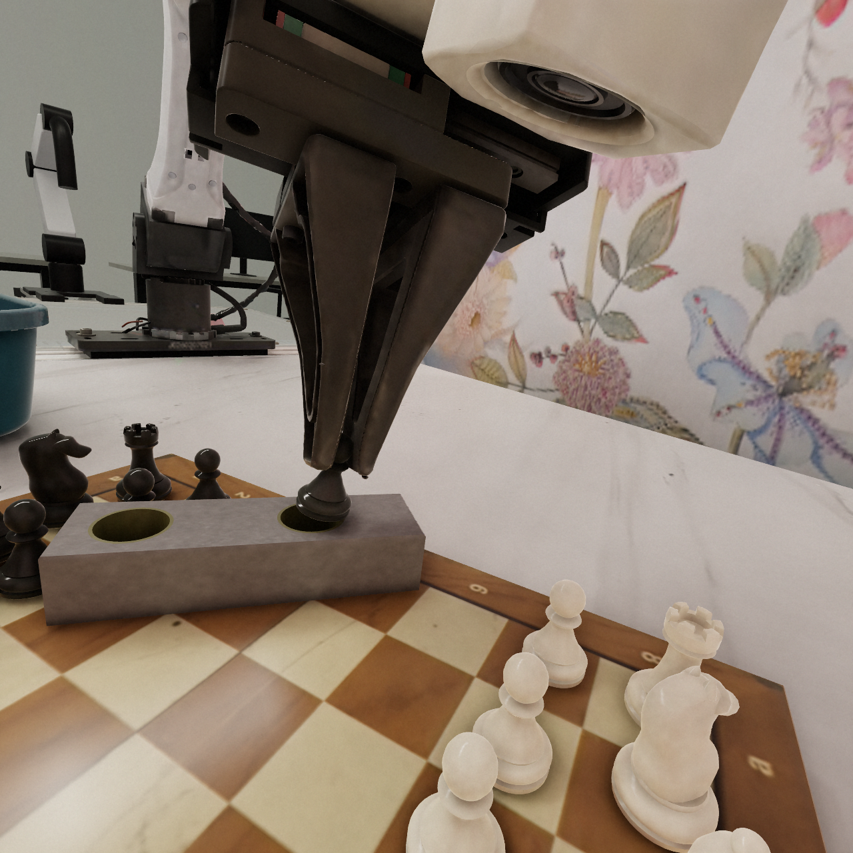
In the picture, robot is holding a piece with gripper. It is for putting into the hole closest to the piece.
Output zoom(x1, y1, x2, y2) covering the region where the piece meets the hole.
zoom(220, 410, 410, 600)
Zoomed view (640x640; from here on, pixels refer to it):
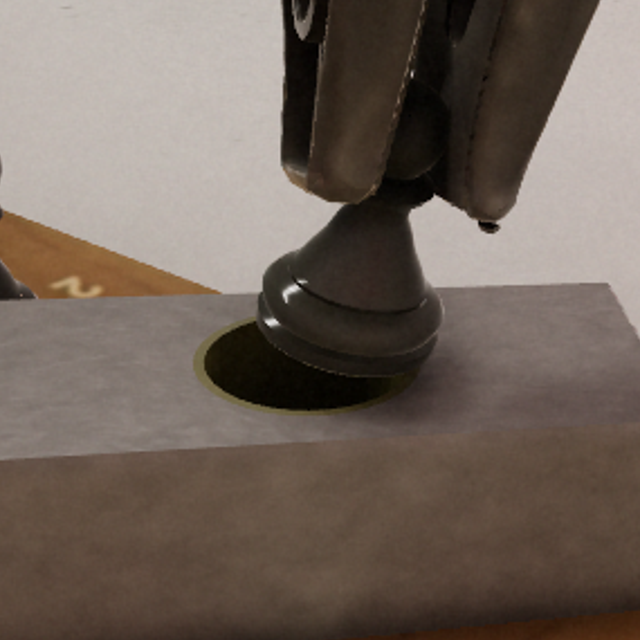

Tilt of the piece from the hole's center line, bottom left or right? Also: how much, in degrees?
10 deg left

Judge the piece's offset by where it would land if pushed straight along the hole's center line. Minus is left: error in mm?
3.0 mm

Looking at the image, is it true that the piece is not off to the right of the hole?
No

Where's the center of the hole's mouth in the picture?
[308, 359]

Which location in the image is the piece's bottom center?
[344, 331]

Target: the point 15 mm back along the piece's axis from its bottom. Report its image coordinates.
[386, 177]

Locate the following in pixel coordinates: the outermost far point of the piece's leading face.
[346, 290]

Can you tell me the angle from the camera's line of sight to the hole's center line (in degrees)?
62

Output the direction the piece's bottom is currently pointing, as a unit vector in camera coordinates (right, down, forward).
[-0.29, 0.92, 0.27]

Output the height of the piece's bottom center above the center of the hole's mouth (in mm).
3.0

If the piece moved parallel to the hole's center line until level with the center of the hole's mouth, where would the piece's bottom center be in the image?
[343, 362]

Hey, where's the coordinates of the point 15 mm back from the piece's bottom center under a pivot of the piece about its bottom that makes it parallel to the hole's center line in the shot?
[354, 171]

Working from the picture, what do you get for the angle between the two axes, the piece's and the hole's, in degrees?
10
